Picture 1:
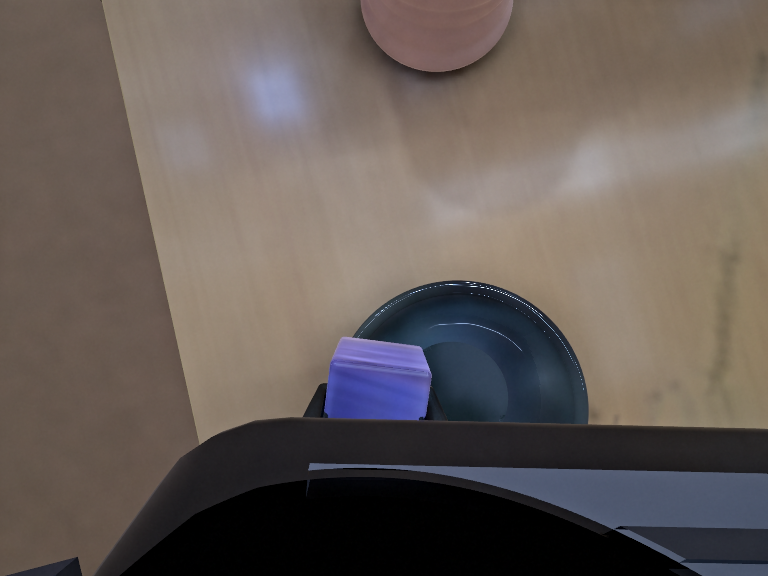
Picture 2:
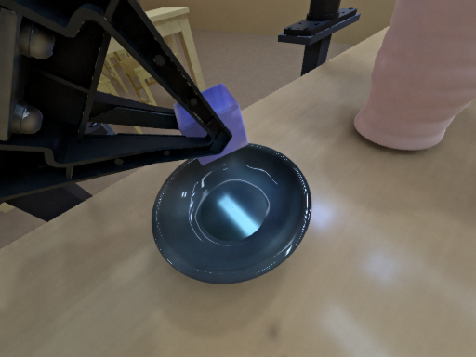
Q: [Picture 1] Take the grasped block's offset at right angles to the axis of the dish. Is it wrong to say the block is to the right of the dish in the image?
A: Yes

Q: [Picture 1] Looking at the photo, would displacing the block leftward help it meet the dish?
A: No

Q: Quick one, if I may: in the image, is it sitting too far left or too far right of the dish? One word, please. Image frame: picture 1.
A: left

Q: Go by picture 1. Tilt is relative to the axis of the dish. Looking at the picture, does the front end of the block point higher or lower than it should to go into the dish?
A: higher

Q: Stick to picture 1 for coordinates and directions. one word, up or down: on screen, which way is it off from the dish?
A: up
